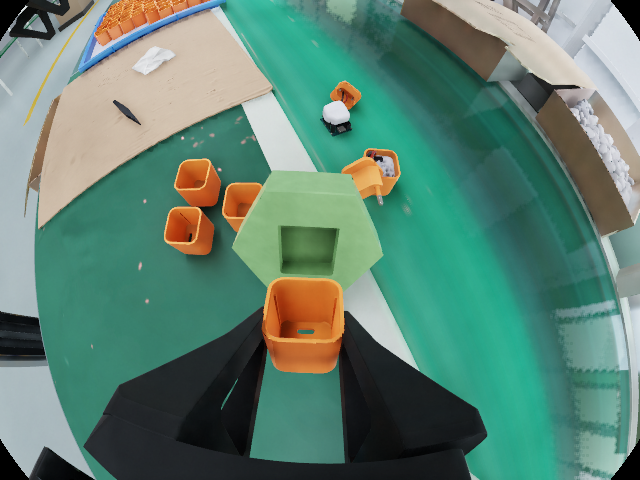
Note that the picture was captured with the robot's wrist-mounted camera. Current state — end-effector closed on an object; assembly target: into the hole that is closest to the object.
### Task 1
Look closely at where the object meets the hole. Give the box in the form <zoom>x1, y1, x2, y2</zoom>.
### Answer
<zoom>220, 210, 410, 400</zoom>
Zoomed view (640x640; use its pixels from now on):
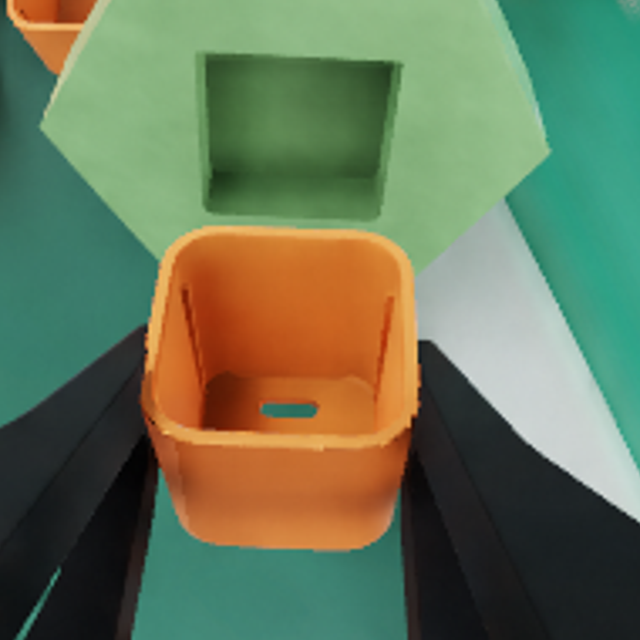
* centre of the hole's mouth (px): (294, 143)
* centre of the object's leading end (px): (290, 305)
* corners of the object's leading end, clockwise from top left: (190, 221), (388, 228), (372, 372), (210, 365)
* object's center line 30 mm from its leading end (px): (279, 492)
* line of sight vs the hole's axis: 41°
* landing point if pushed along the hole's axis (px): (297, 151)
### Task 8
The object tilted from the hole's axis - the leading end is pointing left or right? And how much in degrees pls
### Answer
right, 1°
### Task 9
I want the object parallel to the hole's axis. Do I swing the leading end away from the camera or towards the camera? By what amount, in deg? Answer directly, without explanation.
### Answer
away, 2°
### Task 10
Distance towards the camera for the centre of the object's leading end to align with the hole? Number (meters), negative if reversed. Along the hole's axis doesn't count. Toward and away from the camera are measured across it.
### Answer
0.0018
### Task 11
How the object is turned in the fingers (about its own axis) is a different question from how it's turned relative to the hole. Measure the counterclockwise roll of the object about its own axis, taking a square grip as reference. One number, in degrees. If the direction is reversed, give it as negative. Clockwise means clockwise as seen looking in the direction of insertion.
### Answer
2
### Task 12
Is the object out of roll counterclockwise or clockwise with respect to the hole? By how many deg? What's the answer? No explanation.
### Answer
counterclockwise, 2°
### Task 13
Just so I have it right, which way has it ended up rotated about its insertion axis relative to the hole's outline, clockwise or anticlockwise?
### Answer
Anticlockwise
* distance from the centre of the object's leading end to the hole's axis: 0.0019 m
